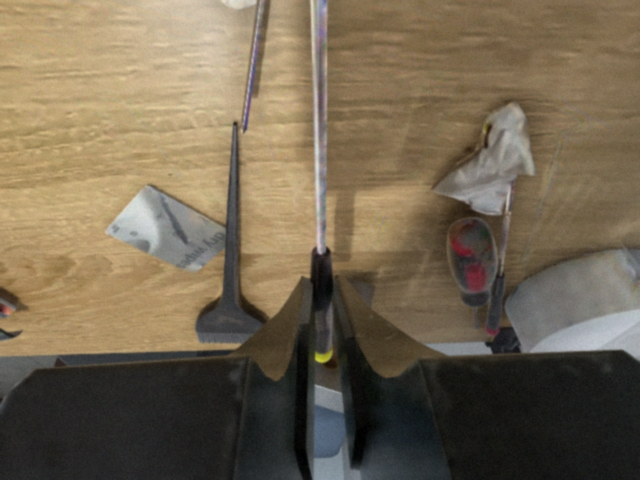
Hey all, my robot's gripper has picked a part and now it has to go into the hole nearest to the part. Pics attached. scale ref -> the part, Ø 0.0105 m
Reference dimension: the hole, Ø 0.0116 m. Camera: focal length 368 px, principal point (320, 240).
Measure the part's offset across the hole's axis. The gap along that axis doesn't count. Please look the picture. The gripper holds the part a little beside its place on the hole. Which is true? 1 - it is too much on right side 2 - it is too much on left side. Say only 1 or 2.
2
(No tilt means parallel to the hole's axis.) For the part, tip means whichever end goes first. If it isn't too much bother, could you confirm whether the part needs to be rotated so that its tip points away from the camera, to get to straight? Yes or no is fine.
No
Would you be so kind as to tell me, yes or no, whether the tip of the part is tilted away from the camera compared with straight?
Yes
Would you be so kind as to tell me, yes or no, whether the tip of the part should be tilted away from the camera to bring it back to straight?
No
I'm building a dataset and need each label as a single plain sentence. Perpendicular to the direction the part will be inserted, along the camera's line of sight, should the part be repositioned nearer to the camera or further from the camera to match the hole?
It should be repositioned further from the camera.
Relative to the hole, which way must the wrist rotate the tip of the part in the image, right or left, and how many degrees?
Left, 7 degrees
